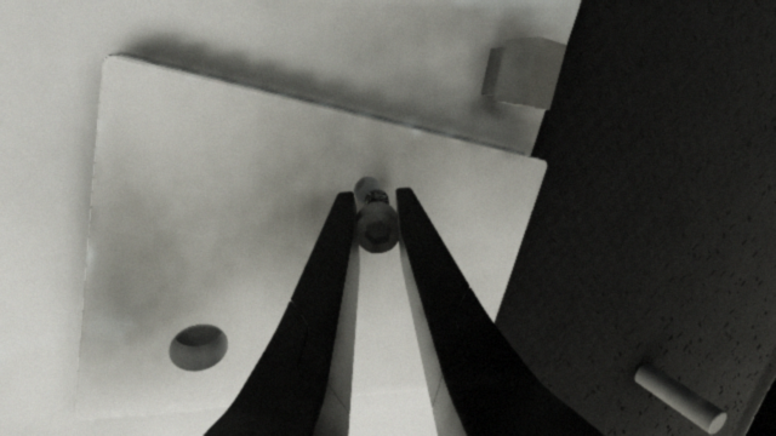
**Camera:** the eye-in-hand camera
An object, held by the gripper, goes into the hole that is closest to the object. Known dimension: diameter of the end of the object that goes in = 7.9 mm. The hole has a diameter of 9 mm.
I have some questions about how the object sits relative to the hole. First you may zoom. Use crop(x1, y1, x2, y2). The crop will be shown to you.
crop(330, 140, 460, 270)
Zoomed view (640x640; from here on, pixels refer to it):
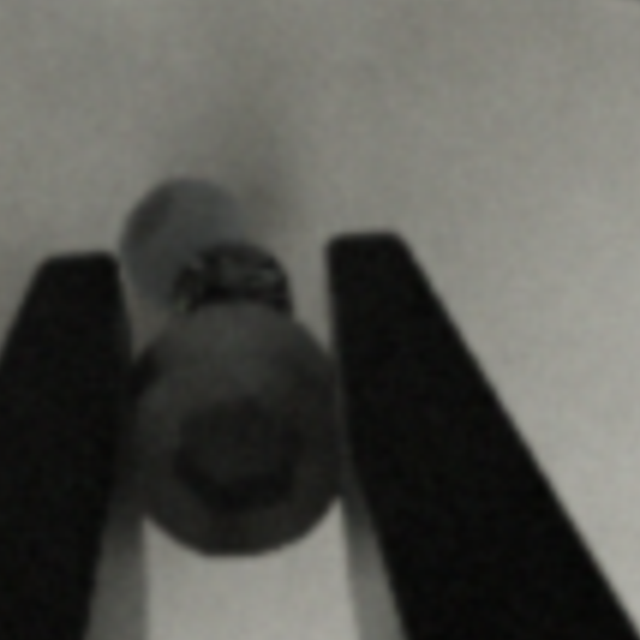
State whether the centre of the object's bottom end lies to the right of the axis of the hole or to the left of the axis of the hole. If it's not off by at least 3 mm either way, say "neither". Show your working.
Leading end at (232, 296), hole at (185, 244)
Gap along the axis ≈ 3.5 mm
Pushed straight in, it lands at (212, 282)
Its miss has a component of 26.5 px right
Scale that way ≈ 13.89 px/mm
Offset = 26.5 / 13.89 = 1.9 mm
Answer: neither
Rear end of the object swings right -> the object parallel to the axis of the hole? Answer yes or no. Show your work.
Leading end at (232, 296)
20 mm back along its center line: (235, 402)
If it were straight, that would be at (365, 392)
The difference has a component of 121.0 px left
At about 15.95 px/mm, that's 121.0 / 15.95 = 7.6 mm
Its rear end leans asin(7.6 / 20) = 22° that way, so its leading end points right
Answer: yes
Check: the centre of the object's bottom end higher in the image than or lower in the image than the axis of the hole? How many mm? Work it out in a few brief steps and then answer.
Leading end at (232, 296), hole at (185, 244)
Gap along the axis ≈ 3.5 mm
Pushed straight in, it lands at (212, 282)
Its miss has a component of 41.7 px toward the bottom of the picture
Scale that way ≈ 14.22 px/mm
Offset = 41.7 / 14.22 = 2.9 mm
Answer: lower, 2.9 mm
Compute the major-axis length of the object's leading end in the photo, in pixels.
121 px
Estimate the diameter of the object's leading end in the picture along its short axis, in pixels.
113 px
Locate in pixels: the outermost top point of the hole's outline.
(184, 178)
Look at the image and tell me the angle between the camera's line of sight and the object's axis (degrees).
18°
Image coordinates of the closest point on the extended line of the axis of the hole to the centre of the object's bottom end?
(205, 257)
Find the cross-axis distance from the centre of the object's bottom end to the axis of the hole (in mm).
3.5 mm
